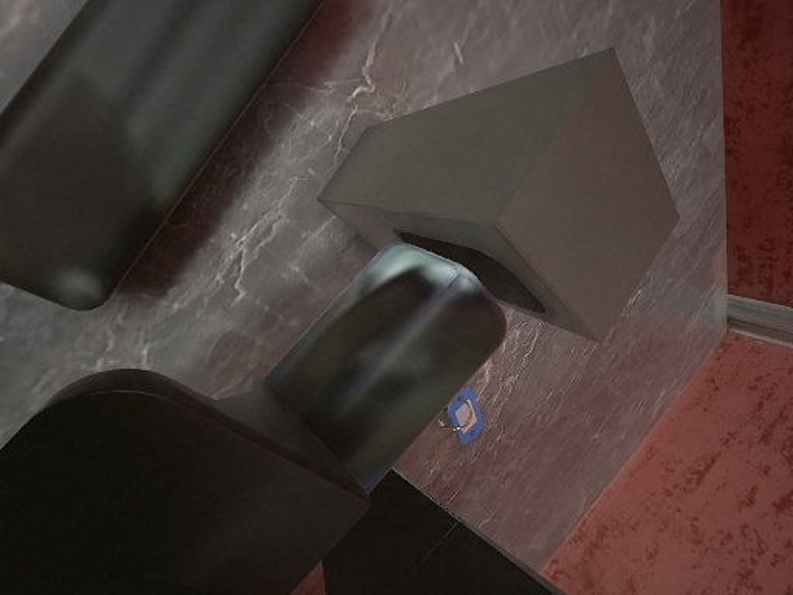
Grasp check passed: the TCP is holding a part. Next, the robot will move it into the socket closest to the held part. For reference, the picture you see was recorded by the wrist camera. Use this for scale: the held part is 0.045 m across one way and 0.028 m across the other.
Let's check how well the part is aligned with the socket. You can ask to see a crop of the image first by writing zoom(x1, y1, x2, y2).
zoom(220, 110, 600, 490)
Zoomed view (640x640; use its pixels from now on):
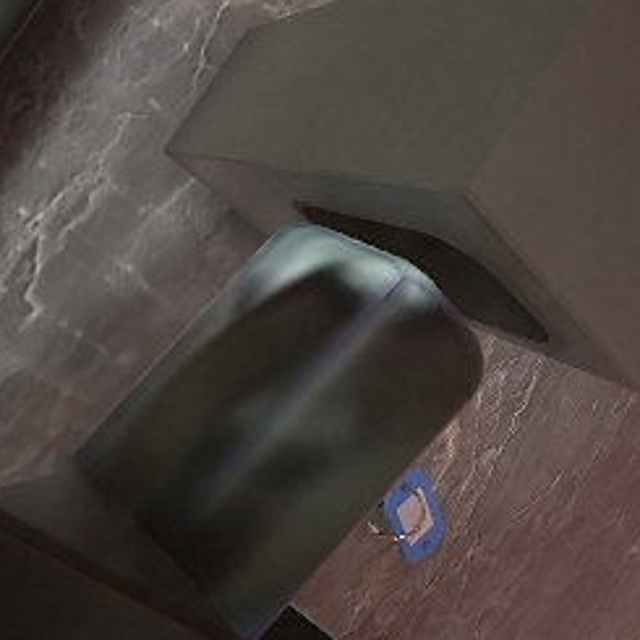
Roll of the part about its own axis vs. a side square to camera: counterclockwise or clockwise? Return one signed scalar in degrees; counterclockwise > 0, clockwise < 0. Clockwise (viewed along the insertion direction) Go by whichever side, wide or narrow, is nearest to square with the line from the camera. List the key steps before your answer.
Across its leading end, its midline runs from (355, 232) to (426, 312)
Square to the camera, that would run from (345, 232) to (440, 316)
So it's rolled about 32° clockwise
Answer: -32
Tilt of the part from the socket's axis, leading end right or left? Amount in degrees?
9° right
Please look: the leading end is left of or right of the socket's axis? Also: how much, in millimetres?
2.3 mm left
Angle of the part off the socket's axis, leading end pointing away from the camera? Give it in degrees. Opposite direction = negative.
0
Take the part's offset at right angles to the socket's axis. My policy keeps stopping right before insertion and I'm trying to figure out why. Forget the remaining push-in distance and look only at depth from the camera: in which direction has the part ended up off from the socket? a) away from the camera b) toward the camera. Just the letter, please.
b
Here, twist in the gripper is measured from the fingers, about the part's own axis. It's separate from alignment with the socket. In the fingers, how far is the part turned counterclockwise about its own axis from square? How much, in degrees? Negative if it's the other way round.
-2
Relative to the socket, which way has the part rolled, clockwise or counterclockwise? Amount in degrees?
4° counterclockwise
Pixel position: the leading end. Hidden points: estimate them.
(392, 274)
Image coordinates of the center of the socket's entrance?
(412, 269)
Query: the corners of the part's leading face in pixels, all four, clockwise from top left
(308, 214), (422, 257), (499, 350), (373, 285)
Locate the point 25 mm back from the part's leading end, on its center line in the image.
(290, 386)
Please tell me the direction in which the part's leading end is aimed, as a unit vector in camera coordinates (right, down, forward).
[0.67, -0.74, 0.03]
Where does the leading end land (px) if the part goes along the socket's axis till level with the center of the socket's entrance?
(407, 251)
